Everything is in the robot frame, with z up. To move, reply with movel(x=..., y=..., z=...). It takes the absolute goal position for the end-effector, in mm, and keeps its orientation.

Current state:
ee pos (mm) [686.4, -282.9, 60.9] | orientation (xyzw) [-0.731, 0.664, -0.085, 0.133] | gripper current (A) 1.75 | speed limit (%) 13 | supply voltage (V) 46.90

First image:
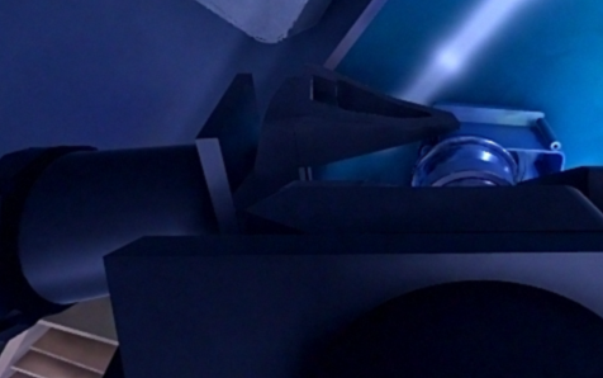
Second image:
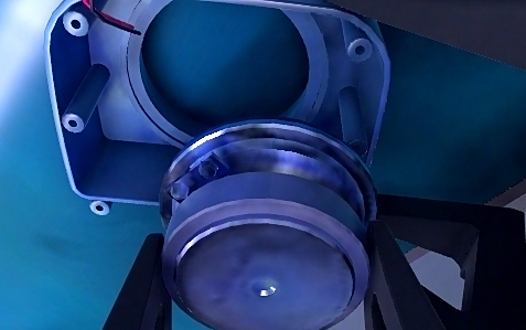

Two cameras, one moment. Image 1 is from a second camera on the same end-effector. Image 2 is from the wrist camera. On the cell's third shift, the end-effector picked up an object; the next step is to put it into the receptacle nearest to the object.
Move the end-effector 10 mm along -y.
movel(x=686.4, y=-292.9, z=60.9)
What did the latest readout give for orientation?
[-0.731, 0.664, -0.085, 0.133]
